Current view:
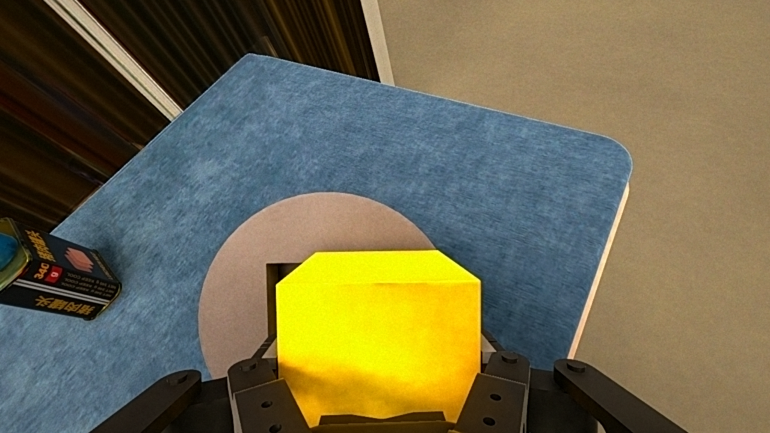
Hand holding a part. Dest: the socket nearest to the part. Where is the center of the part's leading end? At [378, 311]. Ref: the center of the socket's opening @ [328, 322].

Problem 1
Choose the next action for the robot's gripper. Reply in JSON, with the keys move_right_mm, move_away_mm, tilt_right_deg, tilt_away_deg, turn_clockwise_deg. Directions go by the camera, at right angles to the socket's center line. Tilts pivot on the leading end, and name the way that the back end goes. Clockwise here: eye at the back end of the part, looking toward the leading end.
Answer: {"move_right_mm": -25.9, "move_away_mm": 14.4, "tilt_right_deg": -2, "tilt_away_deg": 0, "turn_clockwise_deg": 0}
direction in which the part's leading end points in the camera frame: [-0.03, -0.04, 1.00]
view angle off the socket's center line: 23 degrees
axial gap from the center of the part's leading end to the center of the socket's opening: 2 mm
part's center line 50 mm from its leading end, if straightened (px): [376, 354]
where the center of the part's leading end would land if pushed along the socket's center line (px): [378, 310]
